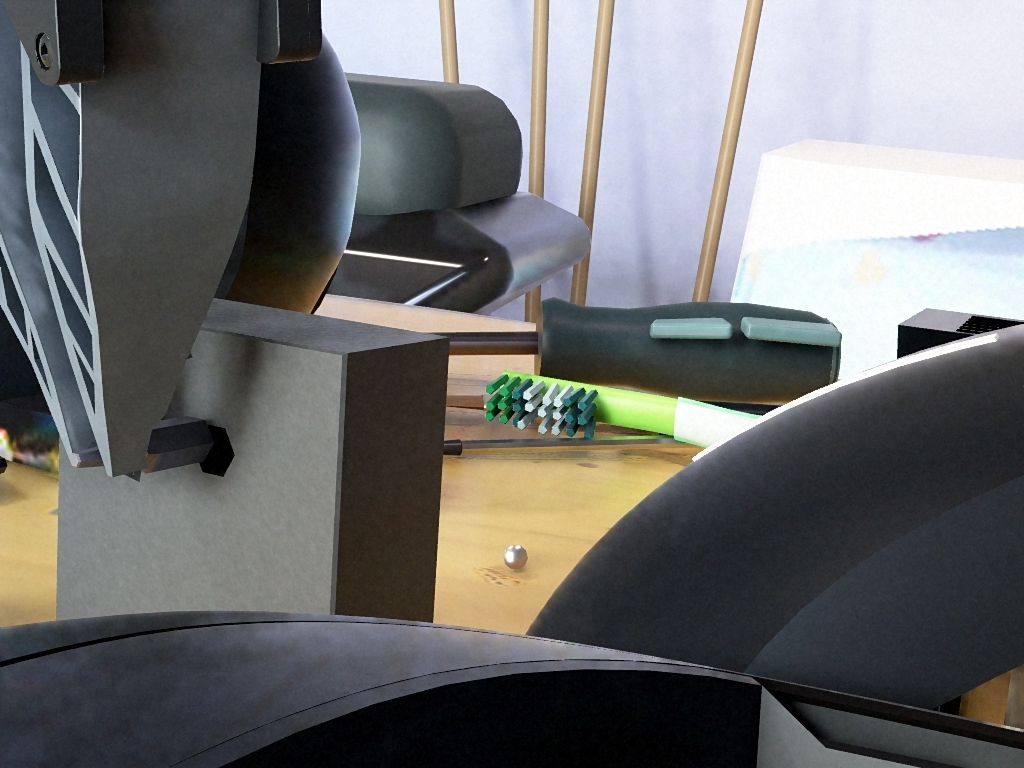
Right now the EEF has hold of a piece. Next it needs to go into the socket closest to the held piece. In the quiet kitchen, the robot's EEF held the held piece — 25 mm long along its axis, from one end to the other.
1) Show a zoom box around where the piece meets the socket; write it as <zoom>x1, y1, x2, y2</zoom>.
<zoom>30, 300, 290, 560</zoom>
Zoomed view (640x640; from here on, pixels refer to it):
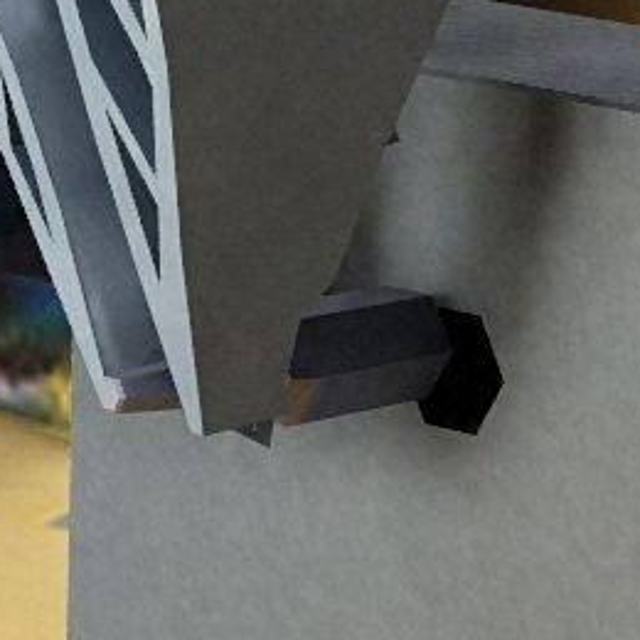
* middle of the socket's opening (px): [452, 370]
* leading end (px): [415, 339]
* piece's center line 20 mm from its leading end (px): [174, 386]
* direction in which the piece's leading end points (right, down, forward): [0.52, -0.10, 0.85]

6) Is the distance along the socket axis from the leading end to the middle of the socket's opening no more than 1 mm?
yes
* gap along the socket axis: 0.7 mm
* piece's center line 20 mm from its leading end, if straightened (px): [166, 388]
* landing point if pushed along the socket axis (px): [423, 338]

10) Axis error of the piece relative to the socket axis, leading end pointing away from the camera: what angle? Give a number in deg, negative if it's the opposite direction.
1.9

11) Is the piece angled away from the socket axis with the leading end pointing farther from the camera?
yes

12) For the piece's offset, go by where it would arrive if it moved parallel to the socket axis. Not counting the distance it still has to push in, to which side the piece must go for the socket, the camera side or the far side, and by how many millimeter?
To the camera side, 1.8 mm.

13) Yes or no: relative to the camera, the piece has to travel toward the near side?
Yes
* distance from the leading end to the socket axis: 2.9 mm
